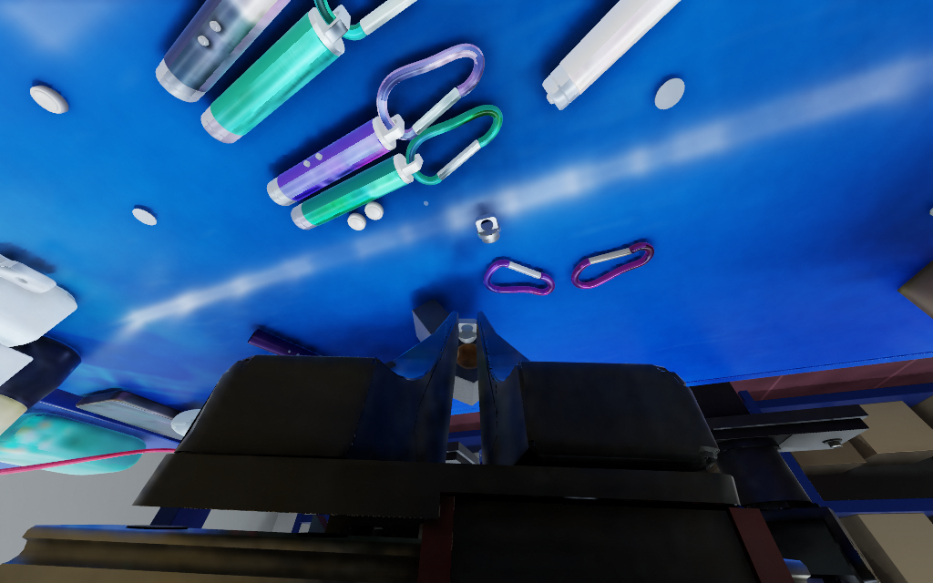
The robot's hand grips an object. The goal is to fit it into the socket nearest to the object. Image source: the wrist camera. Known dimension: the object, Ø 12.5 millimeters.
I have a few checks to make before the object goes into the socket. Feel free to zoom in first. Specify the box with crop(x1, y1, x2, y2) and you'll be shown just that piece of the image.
crop(400, 290, 500, 390)
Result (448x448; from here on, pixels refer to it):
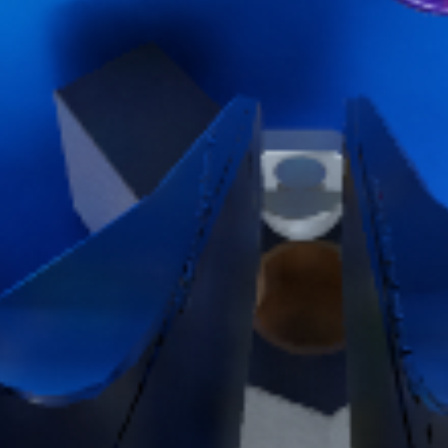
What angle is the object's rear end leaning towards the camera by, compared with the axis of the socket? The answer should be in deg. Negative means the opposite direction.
-1
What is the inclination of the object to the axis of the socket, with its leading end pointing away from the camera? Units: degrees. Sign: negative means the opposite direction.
-1
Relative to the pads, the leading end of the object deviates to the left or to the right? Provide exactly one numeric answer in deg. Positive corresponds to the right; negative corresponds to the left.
0
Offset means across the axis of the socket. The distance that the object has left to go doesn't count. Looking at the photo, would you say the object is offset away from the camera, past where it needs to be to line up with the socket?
Yes
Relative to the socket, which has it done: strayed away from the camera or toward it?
away
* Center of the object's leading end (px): (301, 208)
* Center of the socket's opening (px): (310, 294)
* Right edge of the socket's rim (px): (368, 298)
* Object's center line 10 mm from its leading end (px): (300, 158)
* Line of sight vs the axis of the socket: 31 degrees
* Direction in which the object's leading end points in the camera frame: [0.01, 0.71, 0.71]
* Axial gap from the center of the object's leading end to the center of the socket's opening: 13.4 mm
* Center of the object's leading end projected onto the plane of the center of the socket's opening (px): (298, 267)
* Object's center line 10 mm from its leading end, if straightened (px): (303, 159)
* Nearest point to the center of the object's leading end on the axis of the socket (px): (313, 236)
